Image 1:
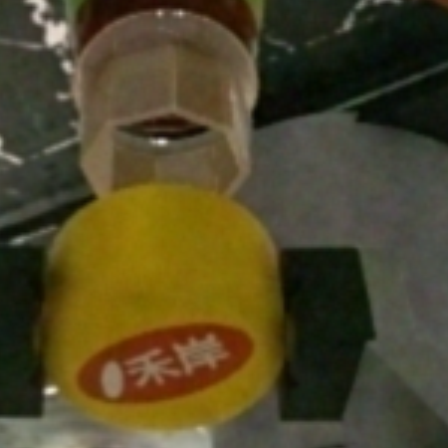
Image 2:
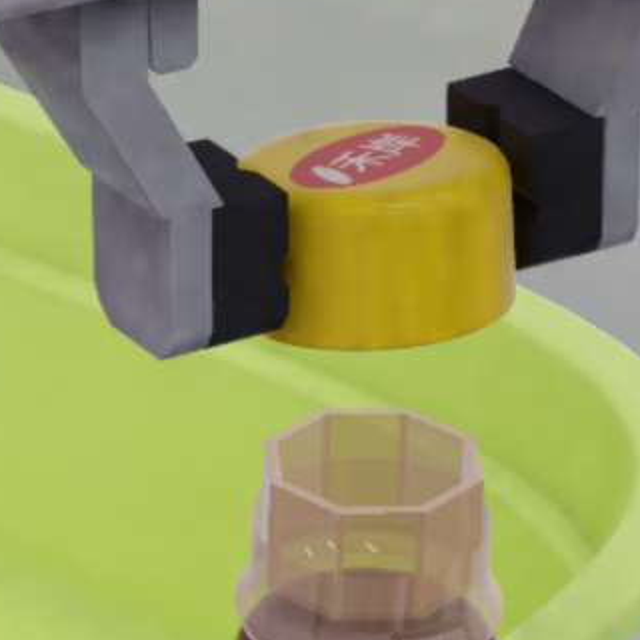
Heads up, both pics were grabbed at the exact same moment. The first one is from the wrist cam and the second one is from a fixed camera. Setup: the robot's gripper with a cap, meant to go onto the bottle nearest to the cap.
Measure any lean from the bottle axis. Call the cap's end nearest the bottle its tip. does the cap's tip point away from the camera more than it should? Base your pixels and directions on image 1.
yes
